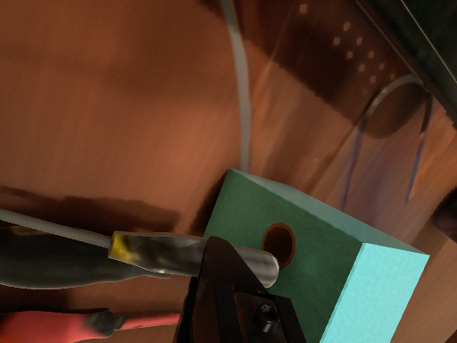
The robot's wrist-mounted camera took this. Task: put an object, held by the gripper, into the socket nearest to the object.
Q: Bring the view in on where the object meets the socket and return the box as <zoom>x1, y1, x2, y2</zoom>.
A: <zoom>170, 123, 390, 343</zoom>
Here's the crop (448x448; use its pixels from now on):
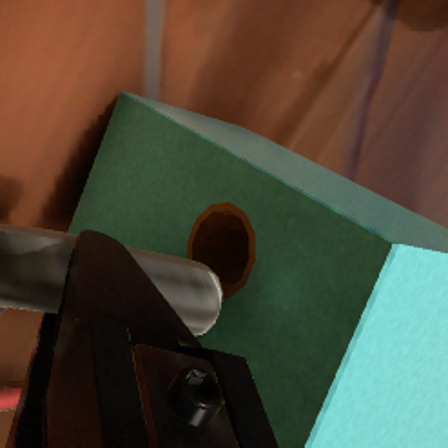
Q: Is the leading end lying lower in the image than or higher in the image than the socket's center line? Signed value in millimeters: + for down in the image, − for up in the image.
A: +9.3
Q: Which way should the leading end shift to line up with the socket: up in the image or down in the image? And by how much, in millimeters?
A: 9.3 mm up
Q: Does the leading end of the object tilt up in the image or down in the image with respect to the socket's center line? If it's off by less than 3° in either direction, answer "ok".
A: down
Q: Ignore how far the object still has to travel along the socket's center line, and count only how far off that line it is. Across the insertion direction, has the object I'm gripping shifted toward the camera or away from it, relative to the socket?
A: It has shifted toward the camera.
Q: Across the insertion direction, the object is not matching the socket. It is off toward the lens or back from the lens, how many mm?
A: Toward the lens, 6.4 mm.
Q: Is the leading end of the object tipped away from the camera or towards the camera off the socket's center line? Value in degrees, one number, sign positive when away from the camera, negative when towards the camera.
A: -12
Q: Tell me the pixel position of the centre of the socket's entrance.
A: (219, 249)
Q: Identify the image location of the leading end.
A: (208, 302)
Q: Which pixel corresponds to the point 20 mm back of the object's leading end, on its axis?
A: (105, 281)
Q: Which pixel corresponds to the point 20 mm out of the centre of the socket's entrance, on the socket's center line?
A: (138, 238)
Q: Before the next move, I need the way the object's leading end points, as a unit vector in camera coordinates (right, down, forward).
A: [0.88, 0.28, 0.38]
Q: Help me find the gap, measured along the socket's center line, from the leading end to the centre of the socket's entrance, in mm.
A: 8.3
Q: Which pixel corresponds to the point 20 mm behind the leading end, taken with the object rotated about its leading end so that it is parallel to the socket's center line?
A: (117, 294)
